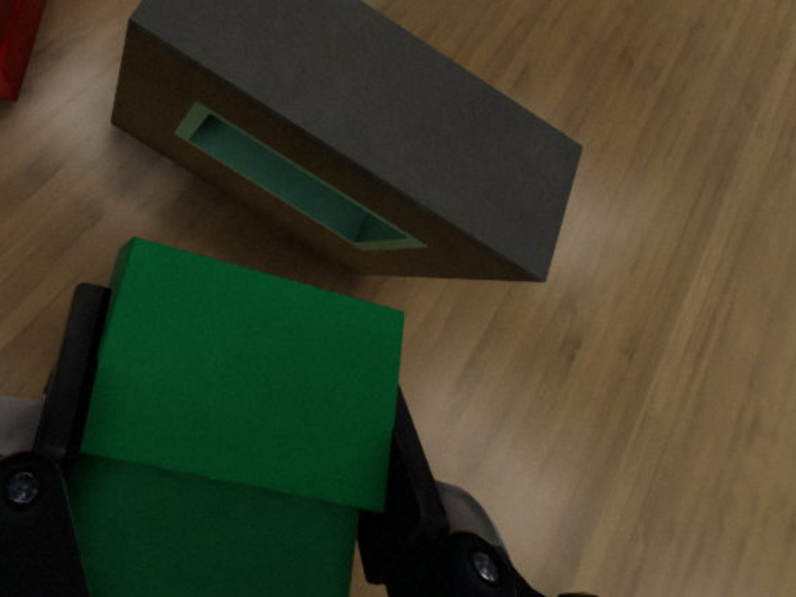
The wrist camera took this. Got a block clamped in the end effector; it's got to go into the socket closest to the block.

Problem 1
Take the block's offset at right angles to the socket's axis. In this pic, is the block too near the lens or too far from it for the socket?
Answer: Too near

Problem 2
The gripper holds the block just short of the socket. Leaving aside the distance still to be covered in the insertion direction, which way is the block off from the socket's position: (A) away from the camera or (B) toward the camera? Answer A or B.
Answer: B

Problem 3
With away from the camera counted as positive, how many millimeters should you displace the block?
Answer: 20.5 mm

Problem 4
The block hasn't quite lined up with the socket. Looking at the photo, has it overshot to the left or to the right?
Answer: It has overshot to the right.

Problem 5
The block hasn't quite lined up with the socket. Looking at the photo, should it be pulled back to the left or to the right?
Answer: It should be pulled back to the left.

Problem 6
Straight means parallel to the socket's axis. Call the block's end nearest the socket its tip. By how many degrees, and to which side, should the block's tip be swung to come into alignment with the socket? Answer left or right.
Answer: 15 degrees, right

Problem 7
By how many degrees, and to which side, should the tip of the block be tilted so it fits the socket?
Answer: 15° to the right

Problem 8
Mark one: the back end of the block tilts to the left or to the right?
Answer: right
